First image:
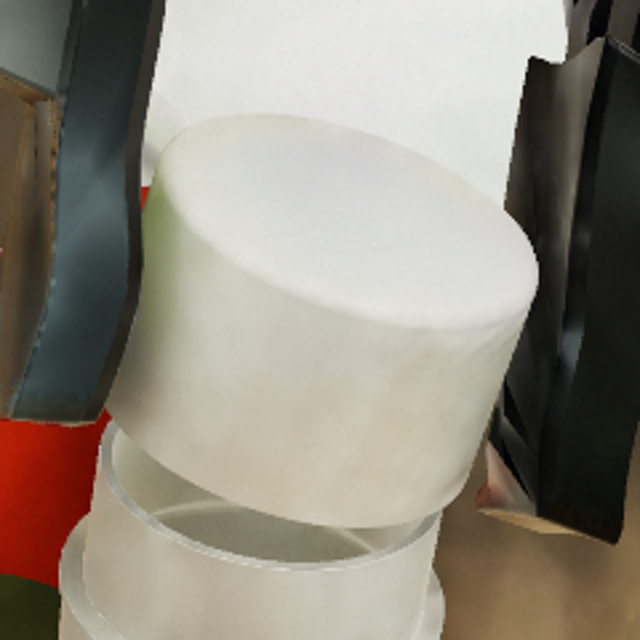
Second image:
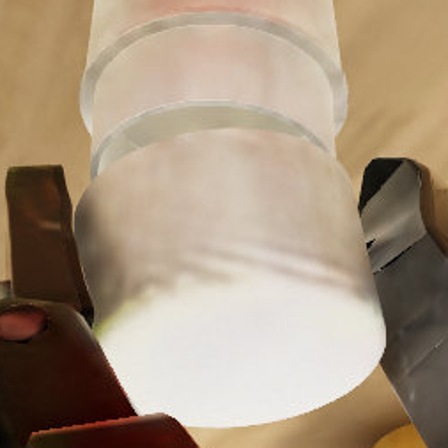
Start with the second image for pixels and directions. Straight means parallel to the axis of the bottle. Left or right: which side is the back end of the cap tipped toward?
Right
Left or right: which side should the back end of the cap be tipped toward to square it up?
Left
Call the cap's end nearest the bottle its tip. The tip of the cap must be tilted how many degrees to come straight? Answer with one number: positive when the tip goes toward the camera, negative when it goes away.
-2°
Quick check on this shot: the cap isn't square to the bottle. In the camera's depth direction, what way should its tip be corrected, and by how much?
Away from the camera, 2°
